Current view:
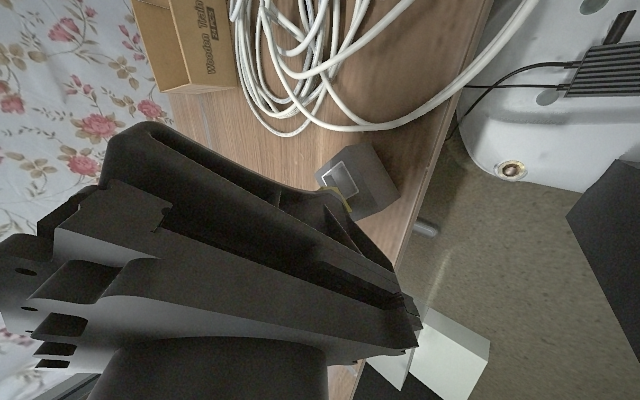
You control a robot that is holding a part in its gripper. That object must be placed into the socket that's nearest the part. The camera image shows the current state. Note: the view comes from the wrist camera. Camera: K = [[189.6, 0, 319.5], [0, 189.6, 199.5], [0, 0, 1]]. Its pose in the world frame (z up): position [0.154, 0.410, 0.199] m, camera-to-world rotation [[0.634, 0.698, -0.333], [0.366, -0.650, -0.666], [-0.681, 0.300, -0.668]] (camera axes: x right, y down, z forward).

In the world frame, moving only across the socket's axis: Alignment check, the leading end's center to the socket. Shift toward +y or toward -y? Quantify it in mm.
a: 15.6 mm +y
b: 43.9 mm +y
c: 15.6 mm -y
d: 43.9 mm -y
a

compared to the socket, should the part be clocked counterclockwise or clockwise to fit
clockwise

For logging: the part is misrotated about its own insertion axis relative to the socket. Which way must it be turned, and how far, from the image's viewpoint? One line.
clockwise 9 degrees

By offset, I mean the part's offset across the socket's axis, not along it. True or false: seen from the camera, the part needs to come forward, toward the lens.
True

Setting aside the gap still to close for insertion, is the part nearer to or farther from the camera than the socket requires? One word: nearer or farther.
farther

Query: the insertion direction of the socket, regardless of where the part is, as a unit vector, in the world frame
[0.00, 0.00, -1.00]

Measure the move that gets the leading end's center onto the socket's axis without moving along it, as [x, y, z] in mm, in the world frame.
[-10.6, 15.6, 0.0]

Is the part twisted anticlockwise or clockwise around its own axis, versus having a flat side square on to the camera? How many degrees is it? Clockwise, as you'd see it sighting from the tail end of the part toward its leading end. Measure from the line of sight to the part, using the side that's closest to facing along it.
27 degrees anticlockwise

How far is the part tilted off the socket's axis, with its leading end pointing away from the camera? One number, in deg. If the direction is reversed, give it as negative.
18

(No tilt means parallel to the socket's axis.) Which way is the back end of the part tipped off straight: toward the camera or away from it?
The back end is tipped toward the camera.

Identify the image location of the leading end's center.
[334, 206]

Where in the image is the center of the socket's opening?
[339, 183]

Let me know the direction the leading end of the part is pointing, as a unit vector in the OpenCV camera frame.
[0.53, -0.03, 0.85]

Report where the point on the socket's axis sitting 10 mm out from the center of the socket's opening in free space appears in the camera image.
[331, 186]

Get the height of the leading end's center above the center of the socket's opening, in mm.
7.6

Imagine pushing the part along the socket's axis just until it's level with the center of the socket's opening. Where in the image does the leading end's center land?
[339, 204]
